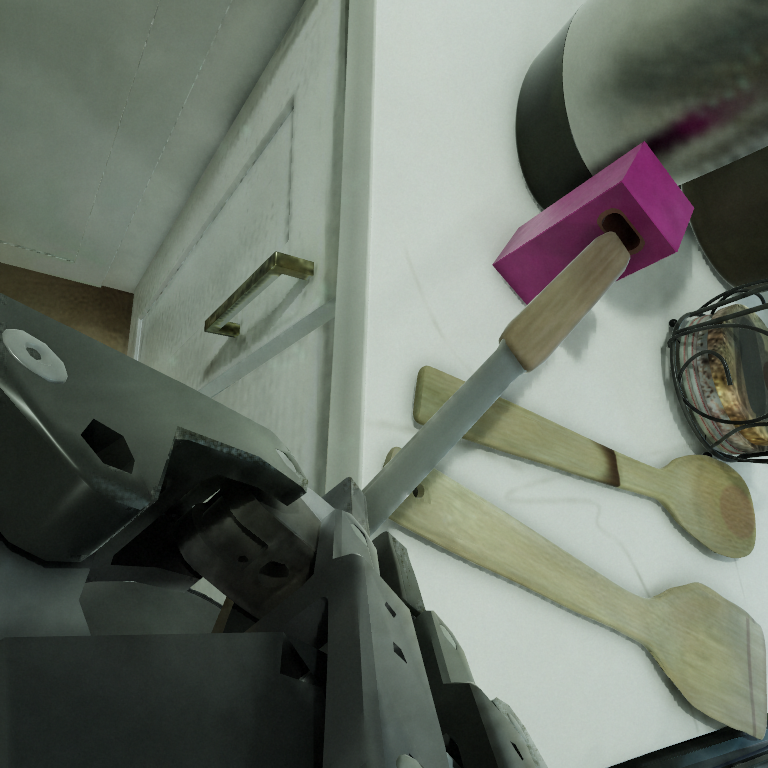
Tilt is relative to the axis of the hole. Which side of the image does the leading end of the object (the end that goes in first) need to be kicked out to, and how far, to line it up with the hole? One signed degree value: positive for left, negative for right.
9°
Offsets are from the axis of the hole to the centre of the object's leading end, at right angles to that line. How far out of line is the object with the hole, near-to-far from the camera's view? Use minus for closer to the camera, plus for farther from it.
+4 mm
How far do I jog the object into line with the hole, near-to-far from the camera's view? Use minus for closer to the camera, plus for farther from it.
-4 mm
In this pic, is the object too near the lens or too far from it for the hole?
Too far
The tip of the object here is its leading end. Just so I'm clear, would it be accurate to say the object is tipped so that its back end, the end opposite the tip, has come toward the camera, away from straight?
Yes
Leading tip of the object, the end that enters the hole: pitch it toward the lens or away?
Toward the lens
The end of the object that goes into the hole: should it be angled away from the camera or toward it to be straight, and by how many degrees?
Toward the camera, 4°
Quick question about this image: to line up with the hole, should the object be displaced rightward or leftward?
It should be displaced leftward.
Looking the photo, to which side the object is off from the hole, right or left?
Right
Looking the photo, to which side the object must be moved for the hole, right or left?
Left
